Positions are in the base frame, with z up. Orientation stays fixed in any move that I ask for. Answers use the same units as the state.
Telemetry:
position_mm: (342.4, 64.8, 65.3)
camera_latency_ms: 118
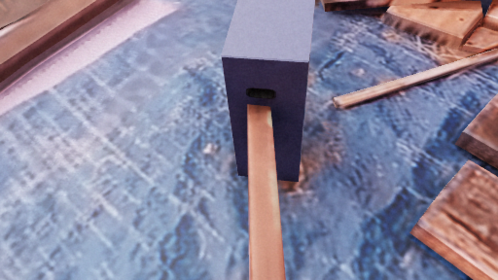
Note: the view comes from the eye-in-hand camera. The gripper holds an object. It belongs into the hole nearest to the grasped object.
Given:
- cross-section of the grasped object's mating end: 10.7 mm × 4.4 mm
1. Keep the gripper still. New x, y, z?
(342.4, 64.8, 65.3)
